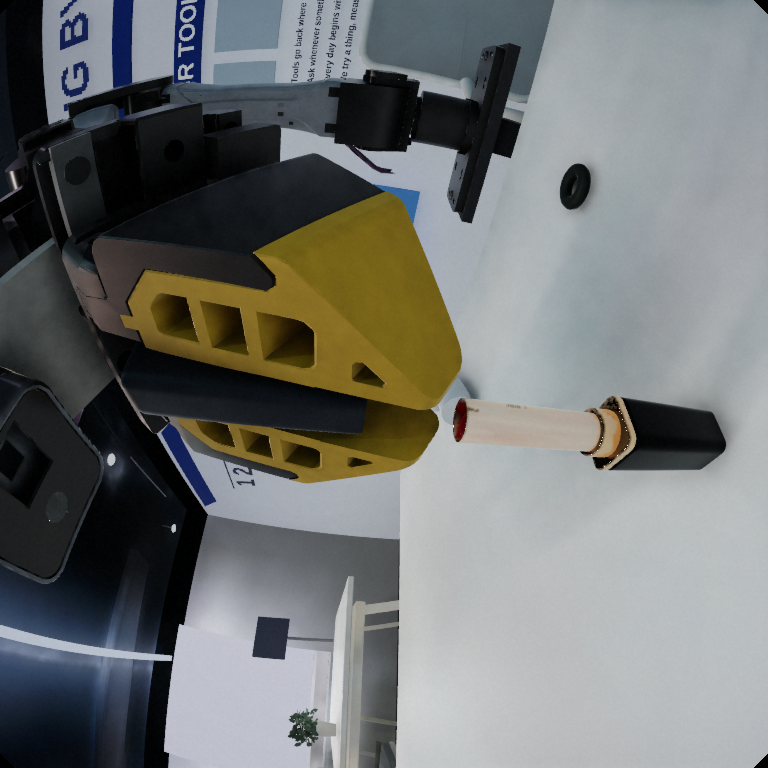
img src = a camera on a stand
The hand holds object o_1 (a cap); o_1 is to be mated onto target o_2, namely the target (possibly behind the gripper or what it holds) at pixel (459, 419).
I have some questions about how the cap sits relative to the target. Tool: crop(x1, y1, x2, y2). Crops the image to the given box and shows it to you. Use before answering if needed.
crop(150, 190, 540, 580)
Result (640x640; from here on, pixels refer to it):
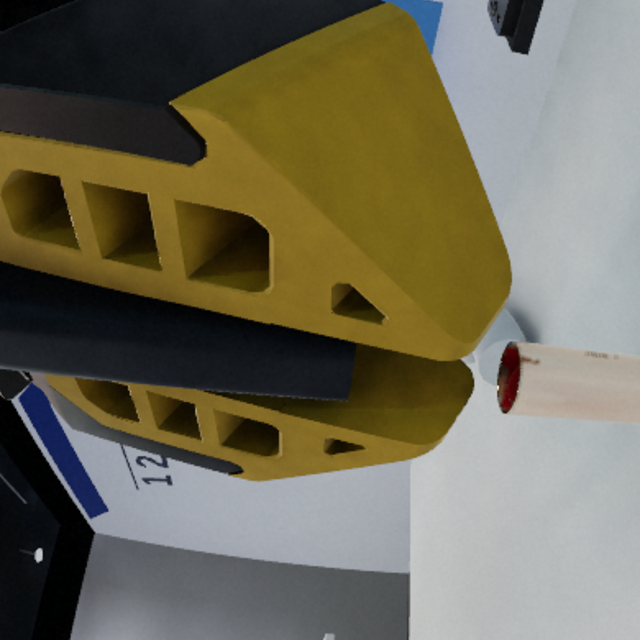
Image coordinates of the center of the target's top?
(507, 377)
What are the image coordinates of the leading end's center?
(352, 331)
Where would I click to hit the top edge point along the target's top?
(511, 340)
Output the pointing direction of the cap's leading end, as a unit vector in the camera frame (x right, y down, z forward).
[0.99, 0.08, 0.11]
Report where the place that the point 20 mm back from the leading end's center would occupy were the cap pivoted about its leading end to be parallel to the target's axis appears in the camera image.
(199, 312)
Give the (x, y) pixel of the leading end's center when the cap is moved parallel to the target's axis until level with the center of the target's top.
(499, 348)
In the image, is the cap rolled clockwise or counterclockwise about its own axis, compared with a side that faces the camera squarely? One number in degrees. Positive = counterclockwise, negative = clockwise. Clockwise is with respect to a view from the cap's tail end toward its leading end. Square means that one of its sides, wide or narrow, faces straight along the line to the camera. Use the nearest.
36
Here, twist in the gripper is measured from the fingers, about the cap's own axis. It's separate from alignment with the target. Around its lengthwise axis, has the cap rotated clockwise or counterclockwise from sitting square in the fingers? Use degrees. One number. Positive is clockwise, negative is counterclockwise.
4
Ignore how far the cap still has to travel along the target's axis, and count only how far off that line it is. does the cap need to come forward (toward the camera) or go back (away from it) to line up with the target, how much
forward, 5.2 mm
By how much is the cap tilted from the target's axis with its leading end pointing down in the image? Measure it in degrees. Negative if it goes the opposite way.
-3
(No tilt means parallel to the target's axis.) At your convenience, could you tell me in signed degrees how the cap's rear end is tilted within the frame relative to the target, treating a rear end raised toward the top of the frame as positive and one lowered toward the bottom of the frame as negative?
-3°
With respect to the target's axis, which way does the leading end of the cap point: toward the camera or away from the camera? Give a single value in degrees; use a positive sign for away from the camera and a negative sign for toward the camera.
1
